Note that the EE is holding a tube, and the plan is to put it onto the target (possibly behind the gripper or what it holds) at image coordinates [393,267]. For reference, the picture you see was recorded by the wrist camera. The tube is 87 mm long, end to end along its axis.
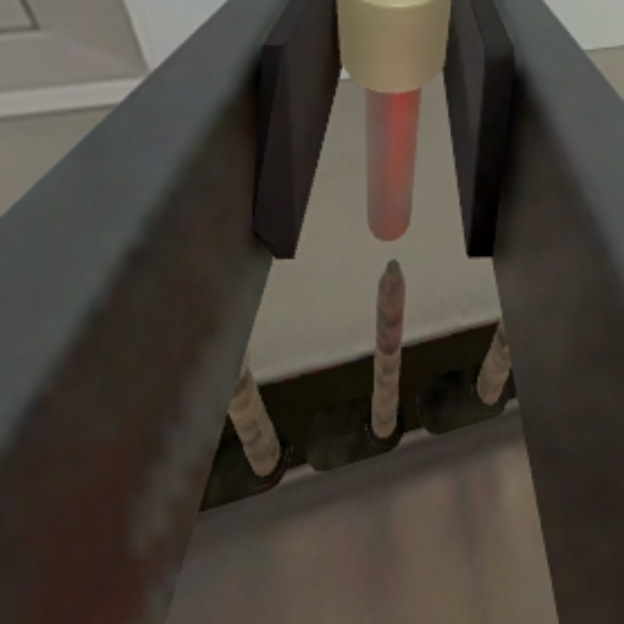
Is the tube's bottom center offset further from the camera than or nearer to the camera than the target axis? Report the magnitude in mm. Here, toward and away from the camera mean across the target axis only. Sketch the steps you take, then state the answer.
Bottom at (389, 216), target at (393, 267)
Gap along the axis ≈ 22.3 mm
Pushed straight on, it lands at (387, 256)
Its miss has a component of 11.4 px further from the camera
Scale that way ≈ 3.94 px/mm
Offset = 11.4 / 3.94 = 2.9 mm
Answer: 2.9 mm further

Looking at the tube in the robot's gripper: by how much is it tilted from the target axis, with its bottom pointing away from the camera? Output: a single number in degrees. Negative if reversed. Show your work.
If it were straight, the tube would be seen about 26° from end-on
It's seen about 25° from end-on
Its rear end leans 26 - 25 = 1° nearer to the camera, so its bottom points further from the camera
Answer: 1
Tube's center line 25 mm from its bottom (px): (390, 164)
